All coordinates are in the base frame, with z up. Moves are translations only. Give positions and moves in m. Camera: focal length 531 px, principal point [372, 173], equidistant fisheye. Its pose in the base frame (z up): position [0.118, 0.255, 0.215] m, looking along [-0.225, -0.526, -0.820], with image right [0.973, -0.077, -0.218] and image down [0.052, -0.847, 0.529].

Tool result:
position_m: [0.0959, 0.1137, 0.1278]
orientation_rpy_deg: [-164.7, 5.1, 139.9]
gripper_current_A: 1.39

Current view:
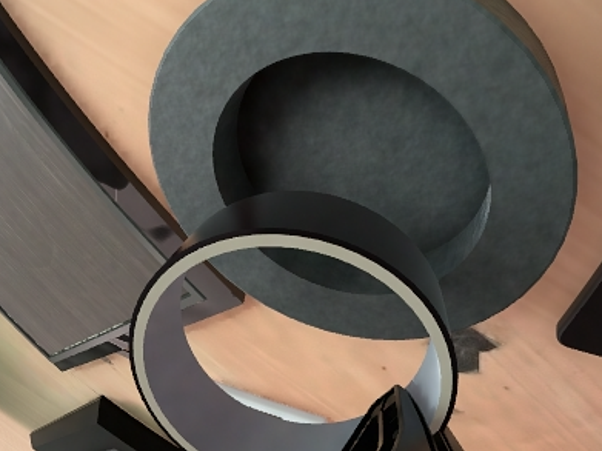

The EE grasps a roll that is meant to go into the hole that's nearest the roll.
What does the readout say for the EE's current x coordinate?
0.0959 m
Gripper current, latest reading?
1.39 A
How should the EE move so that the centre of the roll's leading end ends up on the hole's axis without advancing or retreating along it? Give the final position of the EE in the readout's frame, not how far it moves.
[0.1050, 0.1453, 0.1278]
